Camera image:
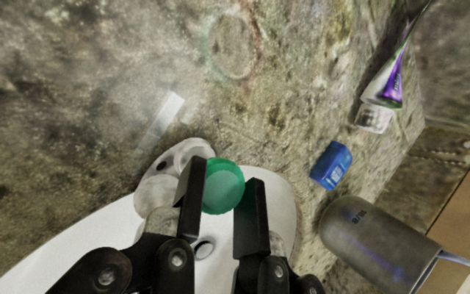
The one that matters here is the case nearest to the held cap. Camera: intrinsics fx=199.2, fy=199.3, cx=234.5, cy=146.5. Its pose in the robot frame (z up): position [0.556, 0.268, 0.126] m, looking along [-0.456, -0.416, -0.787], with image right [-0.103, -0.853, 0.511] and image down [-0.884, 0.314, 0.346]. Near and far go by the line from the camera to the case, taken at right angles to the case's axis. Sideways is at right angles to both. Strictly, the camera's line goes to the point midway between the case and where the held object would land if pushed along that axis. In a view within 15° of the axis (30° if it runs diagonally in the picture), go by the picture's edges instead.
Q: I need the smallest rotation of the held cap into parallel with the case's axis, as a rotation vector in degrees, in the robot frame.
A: [5, -13, 0]
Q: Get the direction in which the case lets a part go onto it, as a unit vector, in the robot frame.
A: [0.00, 0.00, -1.00]
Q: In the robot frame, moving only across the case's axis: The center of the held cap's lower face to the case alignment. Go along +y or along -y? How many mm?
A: +y, 1.2 mm
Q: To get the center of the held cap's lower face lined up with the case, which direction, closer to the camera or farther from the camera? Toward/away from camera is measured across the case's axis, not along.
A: closer
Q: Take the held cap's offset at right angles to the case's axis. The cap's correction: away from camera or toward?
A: Toward the camera.
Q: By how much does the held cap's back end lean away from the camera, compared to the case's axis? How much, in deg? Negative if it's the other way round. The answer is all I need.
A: -14
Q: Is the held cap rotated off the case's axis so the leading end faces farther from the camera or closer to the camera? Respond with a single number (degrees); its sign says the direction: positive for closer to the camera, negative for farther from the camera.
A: -14
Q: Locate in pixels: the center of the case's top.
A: (197, 163)
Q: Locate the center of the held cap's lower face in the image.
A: (215, 183)
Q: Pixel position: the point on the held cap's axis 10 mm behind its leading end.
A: (221, 190)
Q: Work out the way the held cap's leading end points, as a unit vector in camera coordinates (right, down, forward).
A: [-0.40, -0.16, 0.90]
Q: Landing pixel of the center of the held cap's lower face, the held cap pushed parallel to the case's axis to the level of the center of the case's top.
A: (199, 166)
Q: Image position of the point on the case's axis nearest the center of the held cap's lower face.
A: (212, 180)
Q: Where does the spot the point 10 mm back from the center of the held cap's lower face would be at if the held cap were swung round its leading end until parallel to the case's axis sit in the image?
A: (223, 193)
